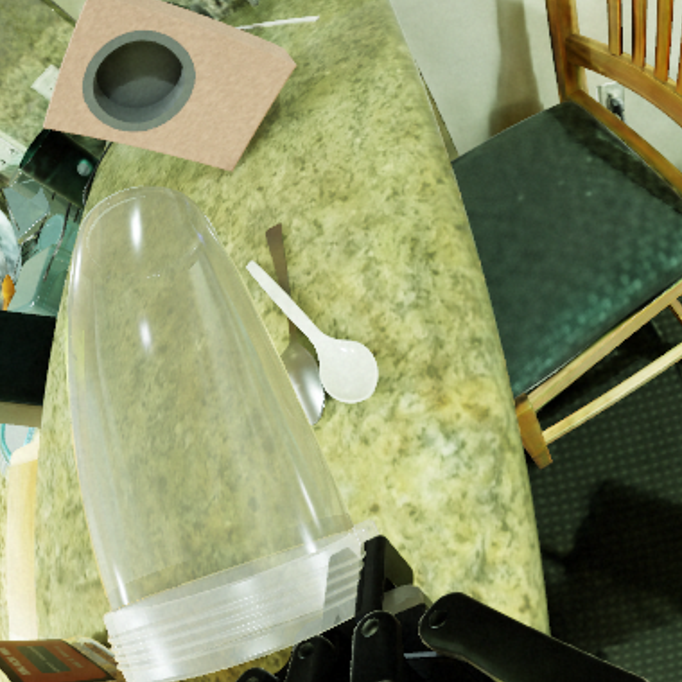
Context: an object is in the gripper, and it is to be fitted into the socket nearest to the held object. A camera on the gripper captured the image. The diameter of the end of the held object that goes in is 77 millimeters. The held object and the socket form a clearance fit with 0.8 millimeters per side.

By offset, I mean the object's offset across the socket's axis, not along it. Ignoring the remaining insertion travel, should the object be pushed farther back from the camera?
Yes.

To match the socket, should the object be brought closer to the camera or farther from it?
Farther

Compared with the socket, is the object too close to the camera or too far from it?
Too close

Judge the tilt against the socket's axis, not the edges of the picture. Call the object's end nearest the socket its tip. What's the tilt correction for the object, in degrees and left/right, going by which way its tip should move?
5° right

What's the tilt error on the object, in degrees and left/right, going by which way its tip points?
5° left

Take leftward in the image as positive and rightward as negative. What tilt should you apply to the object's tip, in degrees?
-5°

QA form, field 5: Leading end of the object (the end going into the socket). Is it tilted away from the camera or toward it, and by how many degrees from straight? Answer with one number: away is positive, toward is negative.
-6°
